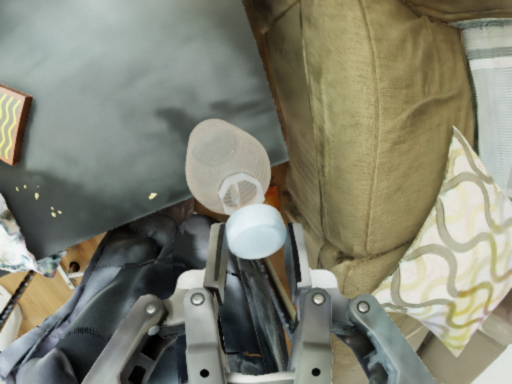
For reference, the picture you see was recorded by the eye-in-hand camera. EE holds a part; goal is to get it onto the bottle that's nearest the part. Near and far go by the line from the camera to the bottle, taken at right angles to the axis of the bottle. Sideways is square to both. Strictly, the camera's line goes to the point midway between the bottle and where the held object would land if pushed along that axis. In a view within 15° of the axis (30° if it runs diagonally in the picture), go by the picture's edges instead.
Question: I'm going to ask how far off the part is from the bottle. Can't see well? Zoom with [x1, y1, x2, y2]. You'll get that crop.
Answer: [180, 140, 300, 260]
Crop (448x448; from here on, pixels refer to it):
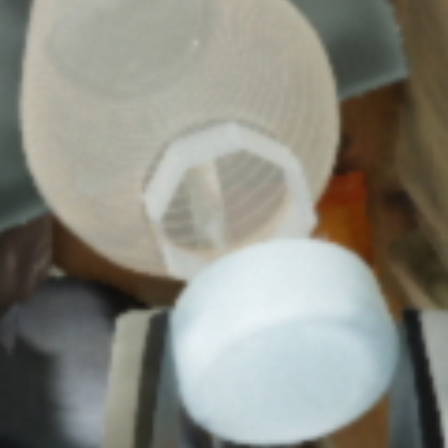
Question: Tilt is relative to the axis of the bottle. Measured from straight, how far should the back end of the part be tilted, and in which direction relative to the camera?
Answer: 17°, toward the camera
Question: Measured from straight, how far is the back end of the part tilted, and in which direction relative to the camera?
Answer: 17°, away from the camera
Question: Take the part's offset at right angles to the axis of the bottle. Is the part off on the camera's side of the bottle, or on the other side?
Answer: the other side
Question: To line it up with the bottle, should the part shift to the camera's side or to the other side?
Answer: the camera's side
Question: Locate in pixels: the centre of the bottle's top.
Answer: (235, 221)
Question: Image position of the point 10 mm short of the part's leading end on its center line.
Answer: (291, 369)
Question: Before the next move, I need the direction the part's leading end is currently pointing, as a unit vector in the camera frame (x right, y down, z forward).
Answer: [-0.22, -0.64, 0.74]
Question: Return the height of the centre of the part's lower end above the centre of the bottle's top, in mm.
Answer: 8.6
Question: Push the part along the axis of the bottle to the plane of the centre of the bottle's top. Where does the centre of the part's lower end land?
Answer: (262, 287)
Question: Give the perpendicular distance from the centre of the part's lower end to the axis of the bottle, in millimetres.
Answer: 11.8
